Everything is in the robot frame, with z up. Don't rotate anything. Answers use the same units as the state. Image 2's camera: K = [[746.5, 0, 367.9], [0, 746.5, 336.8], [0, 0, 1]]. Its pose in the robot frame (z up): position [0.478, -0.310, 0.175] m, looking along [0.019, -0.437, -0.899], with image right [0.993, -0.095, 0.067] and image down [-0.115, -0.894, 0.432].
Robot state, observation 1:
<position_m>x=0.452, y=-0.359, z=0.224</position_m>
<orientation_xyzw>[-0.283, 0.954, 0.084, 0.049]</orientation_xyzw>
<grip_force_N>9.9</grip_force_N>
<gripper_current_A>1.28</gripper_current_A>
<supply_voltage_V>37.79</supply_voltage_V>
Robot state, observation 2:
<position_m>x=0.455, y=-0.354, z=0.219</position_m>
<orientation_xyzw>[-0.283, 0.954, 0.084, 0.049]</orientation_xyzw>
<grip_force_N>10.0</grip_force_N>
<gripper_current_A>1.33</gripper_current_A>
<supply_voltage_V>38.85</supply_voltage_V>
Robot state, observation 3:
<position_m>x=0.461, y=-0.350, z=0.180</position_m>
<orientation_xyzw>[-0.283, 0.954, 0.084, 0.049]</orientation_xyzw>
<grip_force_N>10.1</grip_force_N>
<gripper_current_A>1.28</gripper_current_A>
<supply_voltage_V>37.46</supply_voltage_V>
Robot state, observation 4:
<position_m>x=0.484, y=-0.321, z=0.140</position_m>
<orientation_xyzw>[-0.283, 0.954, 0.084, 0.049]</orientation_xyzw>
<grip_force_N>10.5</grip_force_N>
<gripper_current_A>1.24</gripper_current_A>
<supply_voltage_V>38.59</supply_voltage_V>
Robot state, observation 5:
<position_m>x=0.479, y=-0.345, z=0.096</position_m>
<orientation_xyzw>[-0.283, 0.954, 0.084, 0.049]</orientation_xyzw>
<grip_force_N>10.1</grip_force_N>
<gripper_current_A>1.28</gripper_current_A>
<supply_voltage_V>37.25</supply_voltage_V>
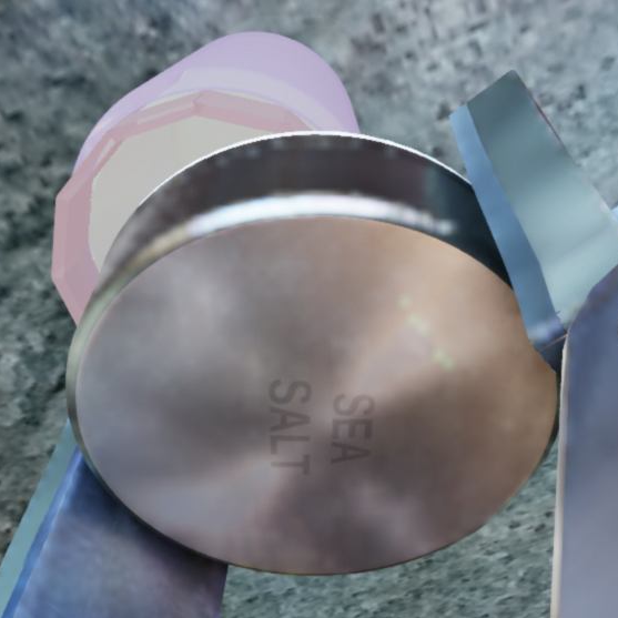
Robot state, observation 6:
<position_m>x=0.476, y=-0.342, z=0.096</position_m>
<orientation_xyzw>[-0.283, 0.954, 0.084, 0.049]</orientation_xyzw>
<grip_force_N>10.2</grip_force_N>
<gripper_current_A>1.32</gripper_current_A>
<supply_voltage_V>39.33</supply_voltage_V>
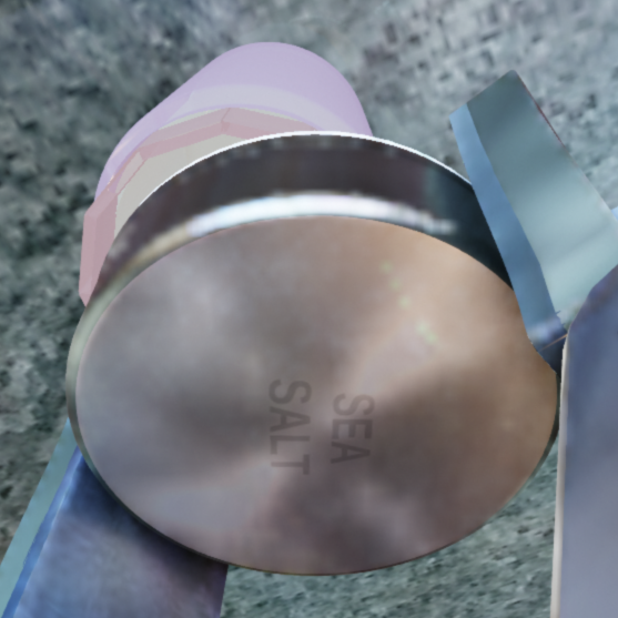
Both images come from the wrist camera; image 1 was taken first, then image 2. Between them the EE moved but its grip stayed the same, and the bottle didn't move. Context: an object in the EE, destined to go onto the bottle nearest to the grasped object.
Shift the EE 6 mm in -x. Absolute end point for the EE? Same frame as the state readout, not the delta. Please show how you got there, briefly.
Now at x=0.476, y=-0.342, z=0.096
Move by x=-0.006, y=0.000, z=0.000
x: 0.476 - 0.006 = 0.470
y: -0.342 + 0.000 = -0.342
z: 0.096 + 0.000 = 0.096
=> x=0.470, y=-0.342, z=0.096
